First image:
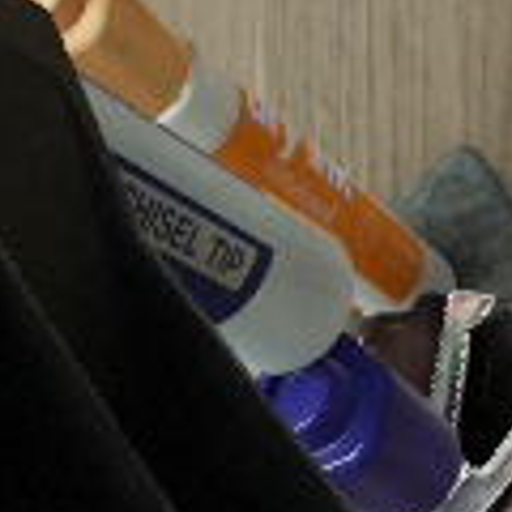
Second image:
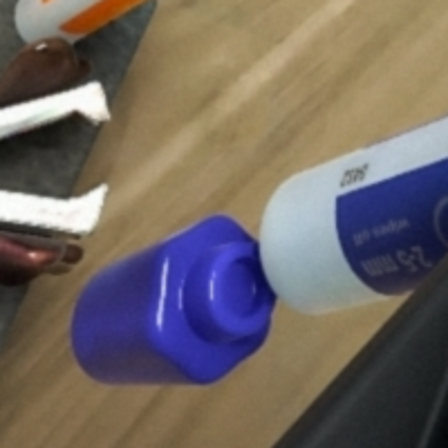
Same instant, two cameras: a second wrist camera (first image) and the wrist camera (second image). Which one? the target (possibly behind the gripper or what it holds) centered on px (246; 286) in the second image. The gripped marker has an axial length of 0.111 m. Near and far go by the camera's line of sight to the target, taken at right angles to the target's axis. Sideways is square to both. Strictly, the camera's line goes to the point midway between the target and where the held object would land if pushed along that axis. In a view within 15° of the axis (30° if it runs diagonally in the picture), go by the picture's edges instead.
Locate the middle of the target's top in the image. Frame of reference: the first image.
(288, 390)

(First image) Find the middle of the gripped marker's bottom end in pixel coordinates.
(289, 300)

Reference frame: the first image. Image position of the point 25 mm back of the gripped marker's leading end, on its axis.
(157, 223)

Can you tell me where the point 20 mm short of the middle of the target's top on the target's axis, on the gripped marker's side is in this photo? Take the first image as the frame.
(191, 326)

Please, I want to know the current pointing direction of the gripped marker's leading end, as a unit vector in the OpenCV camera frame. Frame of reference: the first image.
[0.66, 0.33, 0.67]

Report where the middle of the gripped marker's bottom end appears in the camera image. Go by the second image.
(314, 240)

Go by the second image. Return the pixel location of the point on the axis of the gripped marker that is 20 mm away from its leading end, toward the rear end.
(412, 209)

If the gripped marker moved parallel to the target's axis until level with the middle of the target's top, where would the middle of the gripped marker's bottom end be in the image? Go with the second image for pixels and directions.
(297, 245)

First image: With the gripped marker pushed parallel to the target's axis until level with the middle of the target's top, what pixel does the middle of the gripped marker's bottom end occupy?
(305, 311)

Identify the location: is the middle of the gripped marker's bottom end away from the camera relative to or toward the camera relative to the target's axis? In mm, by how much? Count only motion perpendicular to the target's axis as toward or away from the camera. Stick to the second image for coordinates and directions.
Away, 9 mm

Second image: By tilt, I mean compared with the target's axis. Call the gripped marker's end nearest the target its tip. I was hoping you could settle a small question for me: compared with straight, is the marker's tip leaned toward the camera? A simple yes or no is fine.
No

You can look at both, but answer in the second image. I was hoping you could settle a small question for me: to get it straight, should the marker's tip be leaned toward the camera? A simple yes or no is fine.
Yes

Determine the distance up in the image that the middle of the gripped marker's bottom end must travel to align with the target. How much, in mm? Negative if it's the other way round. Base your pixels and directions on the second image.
-3

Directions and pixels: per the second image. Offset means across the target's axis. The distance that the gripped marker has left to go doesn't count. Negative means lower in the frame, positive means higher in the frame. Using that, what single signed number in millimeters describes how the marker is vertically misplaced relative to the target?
+3 mm
